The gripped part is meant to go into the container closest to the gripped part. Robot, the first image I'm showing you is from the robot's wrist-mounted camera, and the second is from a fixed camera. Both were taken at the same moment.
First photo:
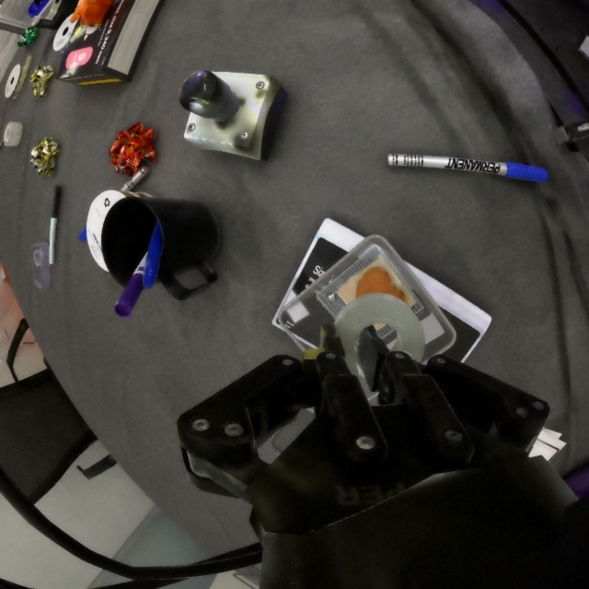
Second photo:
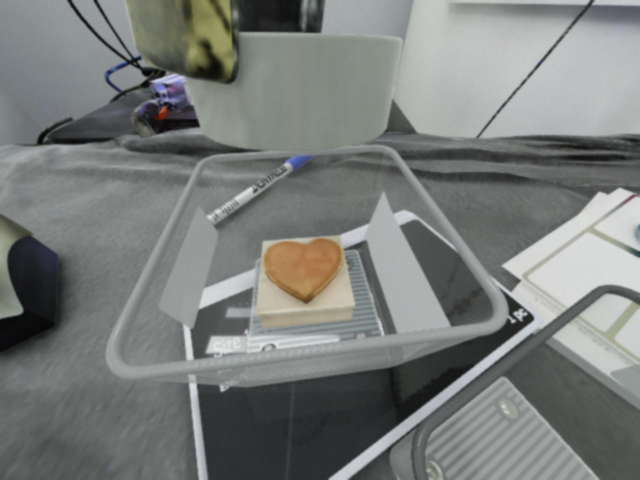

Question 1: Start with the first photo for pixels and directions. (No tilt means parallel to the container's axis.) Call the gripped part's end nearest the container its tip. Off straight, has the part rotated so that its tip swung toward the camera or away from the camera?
Away from the camera
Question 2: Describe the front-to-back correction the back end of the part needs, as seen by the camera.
Leaning away from the camera
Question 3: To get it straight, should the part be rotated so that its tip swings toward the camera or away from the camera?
Toward the camera
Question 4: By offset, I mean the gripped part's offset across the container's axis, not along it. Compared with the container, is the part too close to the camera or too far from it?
Too close
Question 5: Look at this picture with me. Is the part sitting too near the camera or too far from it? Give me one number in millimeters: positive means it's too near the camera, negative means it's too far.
+7 mm
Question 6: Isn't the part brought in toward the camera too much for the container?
Yes
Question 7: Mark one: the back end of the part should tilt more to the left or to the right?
left
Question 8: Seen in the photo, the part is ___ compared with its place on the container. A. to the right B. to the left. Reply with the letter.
A
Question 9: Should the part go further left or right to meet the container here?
left
